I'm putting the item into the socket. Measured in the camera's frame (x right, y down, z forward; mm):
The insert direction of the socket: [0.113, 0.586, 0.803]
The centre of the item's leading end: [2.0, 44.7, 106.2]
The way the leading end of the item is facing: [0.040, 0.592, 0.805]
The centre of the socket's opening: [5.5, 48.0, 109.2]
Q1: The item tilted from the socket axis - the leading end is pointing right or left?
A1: left

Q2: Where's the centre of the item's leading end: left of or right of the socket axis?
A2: left

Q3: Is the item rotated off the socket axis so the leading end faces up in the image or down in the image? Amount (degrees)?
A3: 0 deg

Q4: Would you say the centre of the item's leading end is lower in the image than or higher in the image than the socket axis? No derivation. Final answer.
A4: higher
